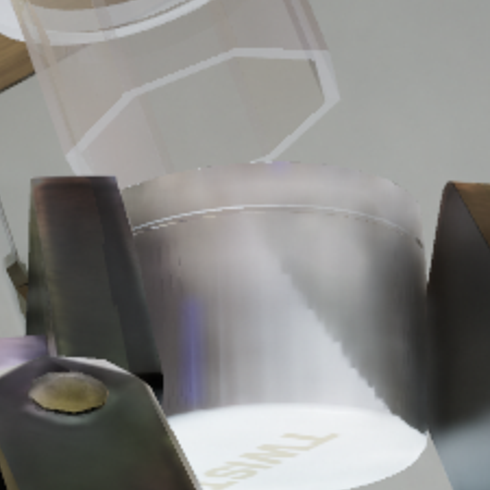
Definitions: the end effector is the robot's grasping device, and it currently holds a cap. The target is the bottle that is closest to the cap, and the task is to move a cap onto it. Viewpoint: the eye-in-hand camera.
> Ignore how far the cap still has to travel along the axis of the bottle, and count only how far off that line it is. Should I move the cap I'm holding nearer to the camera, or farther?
I should move it nearer.

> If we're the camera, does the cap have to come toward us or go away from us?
toward us

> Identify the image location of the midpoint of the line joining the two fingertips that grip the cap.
(263, 285)

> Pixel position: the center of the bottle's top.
(205, 127)

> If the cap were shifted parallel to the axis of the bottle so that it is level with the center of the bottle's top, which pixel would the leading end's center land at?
(209, 149)

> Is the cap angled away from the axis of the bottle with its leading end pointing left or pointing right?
Right

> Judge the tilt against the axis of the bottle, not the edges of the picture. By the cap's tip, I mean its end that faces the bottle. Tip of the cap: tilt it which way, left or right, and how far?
15° to the left

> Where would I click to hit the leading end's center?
(242, 234)

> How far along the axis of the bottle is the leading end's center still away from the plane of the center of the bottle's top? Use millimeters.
9.2 mm
